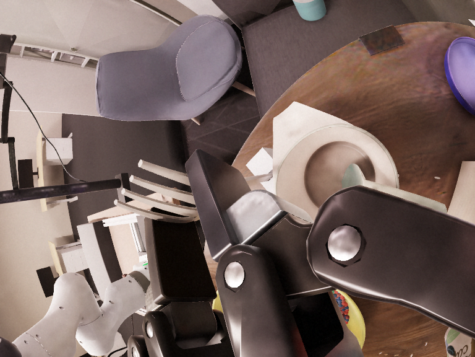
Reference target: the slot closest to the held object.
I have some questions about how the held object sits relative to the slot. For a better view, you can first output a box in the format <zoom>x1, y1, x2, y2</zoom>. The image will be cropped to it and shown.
<zoom>210, 130, 310, 230</zoom>
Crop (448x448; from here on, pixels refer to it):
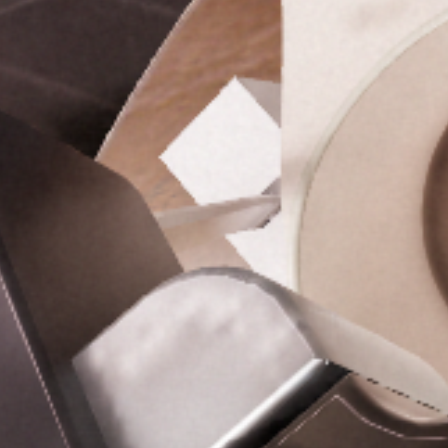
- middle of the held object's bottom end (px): (265, 212)
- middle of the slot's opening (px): (269, 203)
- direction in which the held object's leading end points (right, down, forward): [0.37, -0.07, 0.93]
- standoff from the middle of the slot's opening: 3 mm
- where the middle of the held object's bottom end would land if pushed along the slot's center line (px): (270, 211)
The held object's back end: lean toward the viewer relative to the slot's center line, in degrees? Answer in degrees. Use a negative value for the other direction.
+8
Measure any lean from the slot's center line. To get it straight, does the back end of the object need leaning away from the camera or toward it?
Away from the camera
